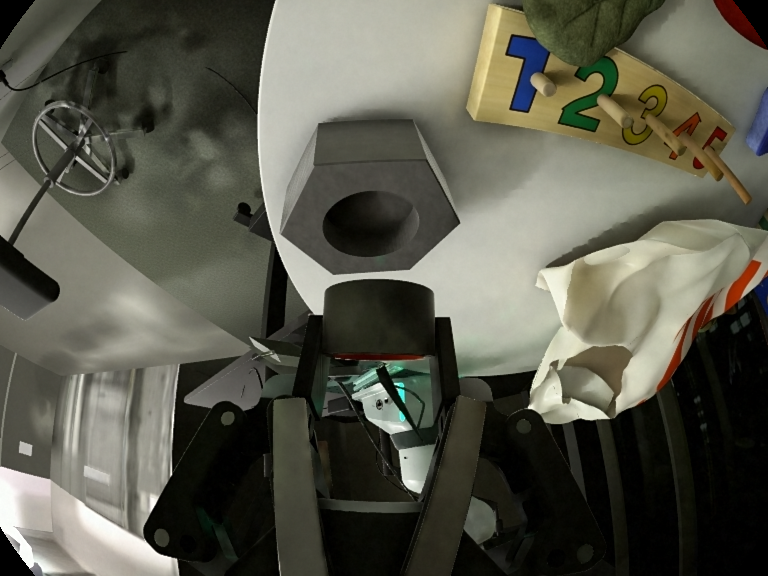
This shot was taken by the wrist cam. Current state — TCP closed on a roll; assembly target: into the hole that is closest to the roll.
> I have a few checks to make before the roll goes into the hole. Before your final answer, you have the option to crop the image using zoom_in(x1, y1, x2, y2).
zoom_in(240, 160, 550, 470)
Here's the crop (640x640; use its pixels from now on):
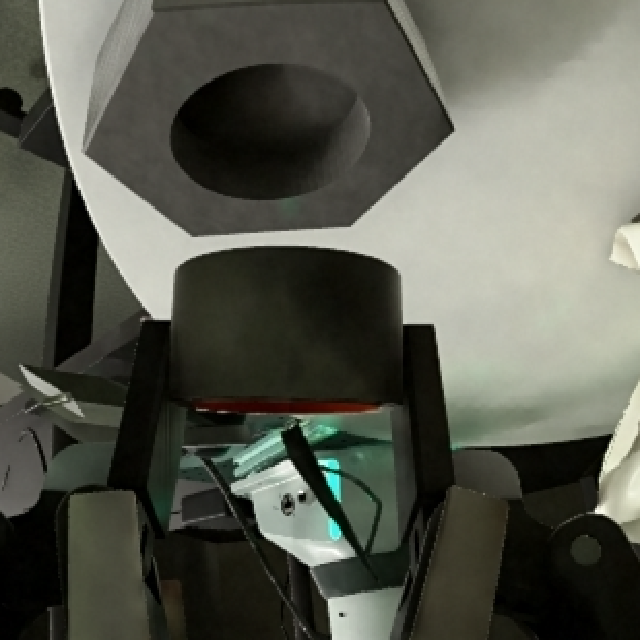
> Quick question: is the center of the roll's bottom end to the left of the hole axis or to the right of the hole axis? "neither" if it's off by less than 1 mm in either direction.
neither
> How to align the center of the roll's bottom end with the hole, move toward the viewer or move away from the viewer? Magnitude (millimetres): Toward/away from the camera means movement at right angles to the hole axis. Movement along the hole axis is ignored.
toward, 2.5 mm
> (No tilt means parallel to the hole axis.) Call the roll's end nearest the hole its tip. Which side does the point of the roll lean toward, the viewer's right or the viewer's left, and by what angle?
The viewer's right, 7°
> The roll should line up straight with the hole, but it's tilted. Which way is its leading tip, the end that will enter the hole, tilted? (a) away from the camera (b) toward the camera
b
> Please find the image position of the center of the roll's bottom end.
(287, 278)
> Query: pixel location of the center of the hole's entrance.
(270, 139)
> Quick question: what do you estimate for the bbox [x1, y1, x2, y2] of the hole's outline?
[170, 63, 369, 200]
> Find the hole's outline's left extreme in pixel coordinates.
(171, 150)
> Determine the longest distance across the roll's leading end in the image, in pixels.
227 px
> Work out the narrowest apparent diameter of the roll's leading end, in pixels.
61 px
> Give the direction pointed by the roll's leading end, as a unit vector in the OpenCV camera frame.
[0.01, -0.96, 0.29]
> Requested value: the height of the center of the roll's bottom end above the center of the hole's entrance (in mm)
35.9 mm
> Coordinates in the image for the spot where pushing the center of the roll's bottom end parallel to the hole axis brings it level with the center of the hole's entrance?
(273, 146)
